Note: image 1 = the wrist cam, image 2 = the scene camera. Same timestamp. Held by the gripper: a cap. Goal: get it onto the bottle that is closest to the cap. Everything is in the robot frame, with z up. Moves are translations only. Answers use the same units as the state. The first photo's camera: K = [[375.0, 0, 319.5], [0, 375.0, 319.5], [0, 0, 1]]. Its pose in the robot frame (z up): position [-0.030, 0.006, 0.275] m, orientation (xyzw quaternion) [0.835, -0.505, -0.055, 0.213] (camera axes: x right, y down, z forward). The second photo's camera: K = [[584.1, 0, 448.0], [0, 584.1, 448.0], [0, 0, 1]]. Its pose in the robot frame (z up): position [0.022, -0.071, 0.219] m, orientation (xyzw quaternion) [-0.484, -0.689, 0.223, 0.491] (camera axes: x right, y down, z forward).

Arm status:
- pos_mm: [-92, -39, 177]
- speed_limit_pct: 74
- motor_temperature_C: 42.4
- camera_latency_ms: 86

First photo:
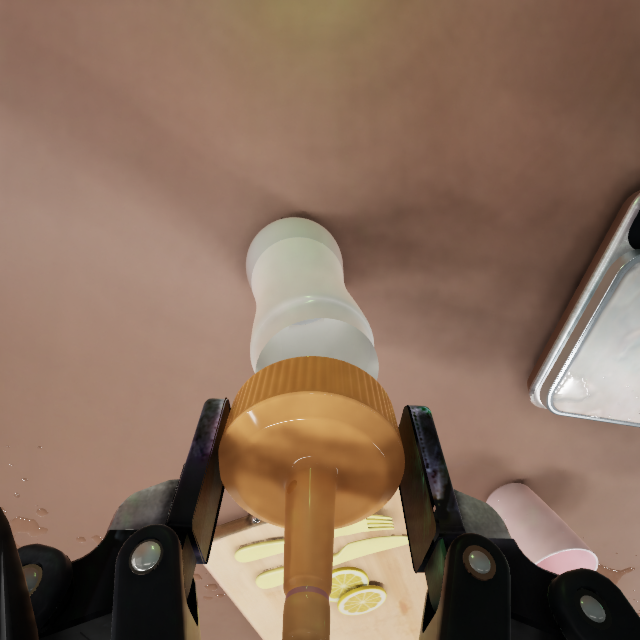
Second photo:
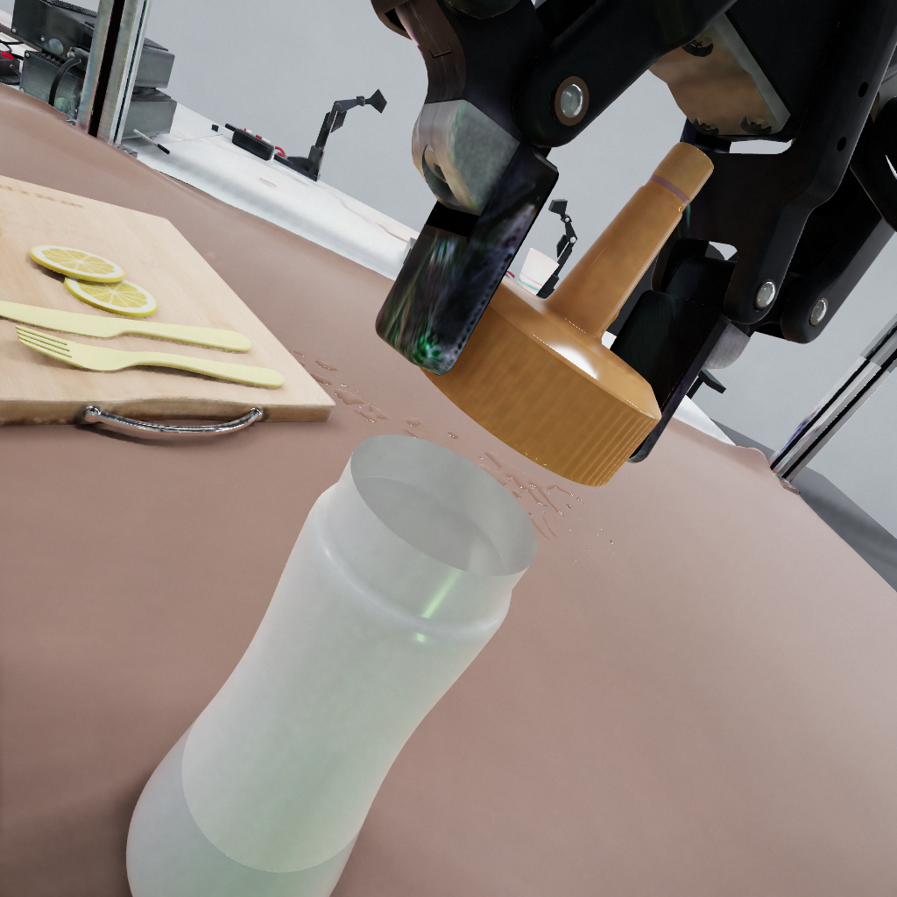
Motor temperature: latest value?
42.4 C
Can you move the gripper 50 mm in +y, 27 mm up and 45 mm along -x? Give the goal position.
[-137, 11, 204]
